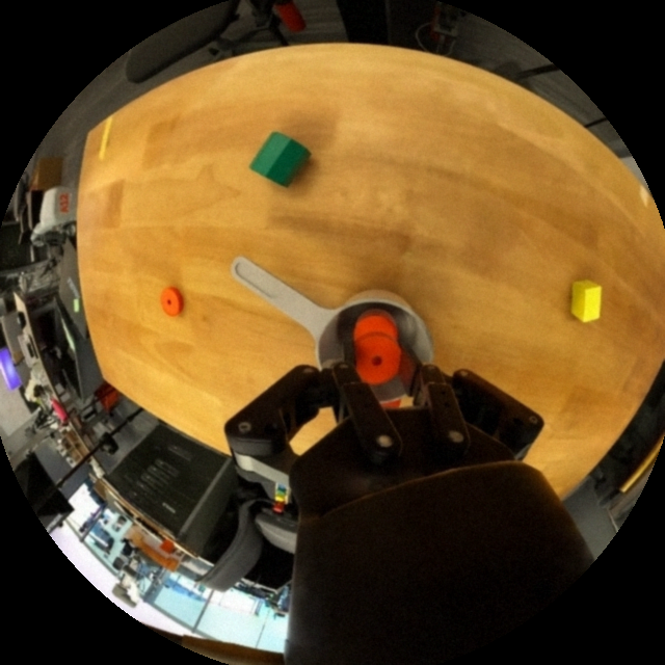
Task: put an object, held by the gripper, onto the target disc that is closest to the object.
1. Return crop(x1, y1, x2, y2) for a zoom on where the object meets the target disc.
crop(310, 280, 420, 390)
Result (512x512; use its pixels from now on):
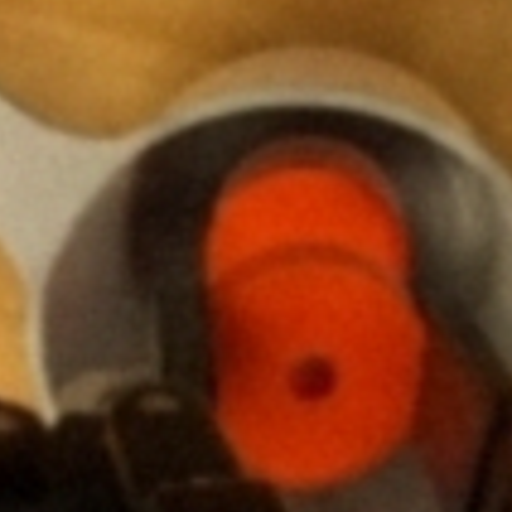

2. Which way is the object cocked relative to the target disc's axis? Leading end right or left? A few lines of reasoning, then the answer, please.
Leading end at (301, 351)
10 mm back along its center line: (310, 382)
If it were straight, that would be at (298, 383)
The difference has a component of 11.9 px right
At about 6.78 px/mm, that's 11.9 / 6.78 = 1.8 mm
Its back end leans asin(1.8 / 10) = 10° that way, so its leading end points left
=> Left
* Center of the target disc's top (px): (307, 264)
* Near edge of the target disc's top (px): (314, 165)
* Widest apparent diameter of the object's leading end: 241 px
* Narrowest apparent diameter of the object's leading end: 213 px
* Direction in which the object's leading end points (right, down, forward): [0.02, -0.36, 0.93]
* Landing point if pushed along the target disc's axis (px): (309, 264)
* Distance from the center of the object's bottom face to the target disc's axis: 0.4 mm
